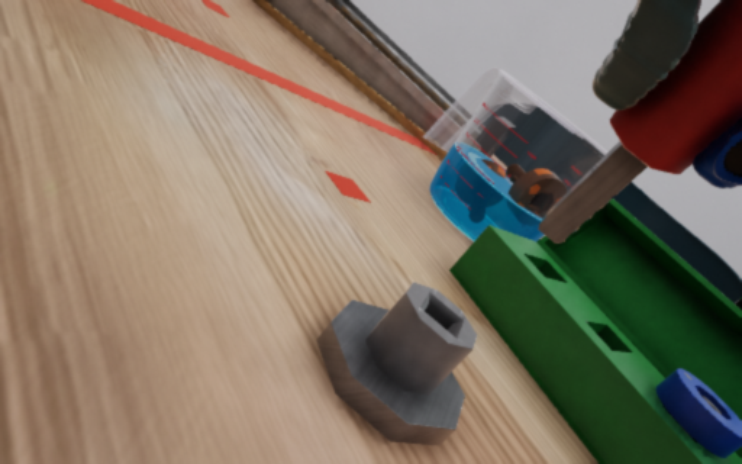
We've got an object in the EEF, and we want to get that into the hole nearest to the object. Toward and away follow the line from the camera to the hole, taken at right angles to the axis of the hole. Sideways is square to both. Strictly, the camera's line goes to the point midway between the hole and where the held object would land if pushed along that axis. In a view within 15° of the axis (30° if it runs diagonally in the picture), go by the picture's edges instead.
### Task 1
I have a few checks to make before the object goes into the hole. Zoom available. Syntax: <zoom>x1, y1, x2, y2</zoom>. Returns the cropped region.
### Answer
<zoom>340, 120, 650, 430</zoom>
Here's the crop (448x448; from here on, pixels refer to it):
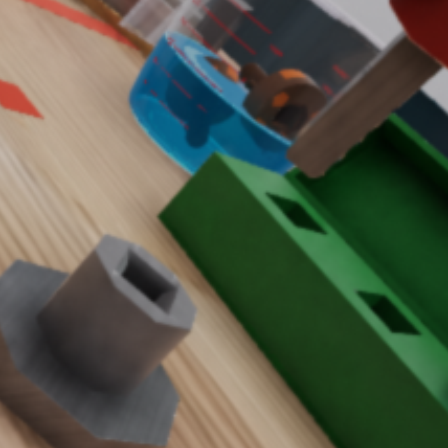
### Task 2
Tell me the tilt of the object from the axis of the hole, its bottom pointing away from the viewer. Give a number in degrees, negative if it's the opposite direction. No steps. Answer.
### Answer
23
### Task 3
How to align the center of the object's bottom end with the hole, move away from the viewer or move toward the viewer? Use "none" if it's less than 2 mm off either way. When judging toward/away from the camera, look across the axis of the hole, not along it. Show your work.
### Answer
Bottom at (302, 160), hole at (147, 280)
Gap along the axis ≈ 36.5 mm
Pushed straight in, it lands at (177, 293)
Its miss has a component of 10.3 px away from the viewer
Scale that way ≈ 1.94 px/mm
Offset = 10.3 / 1.94 = 5.3 mm
Answer: Toward
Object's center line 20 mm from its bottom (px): (376, 91)
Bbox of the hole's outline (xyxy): [117, 250, 175, 312]
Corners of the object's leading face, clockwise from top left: (292, 139), (322, 164), (311, 183), (280, 157)
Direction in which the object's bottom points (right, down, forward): [-0.40, 0.59, 0.70]
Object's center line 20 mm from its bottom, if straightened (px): (380, 77)
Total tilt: 23°
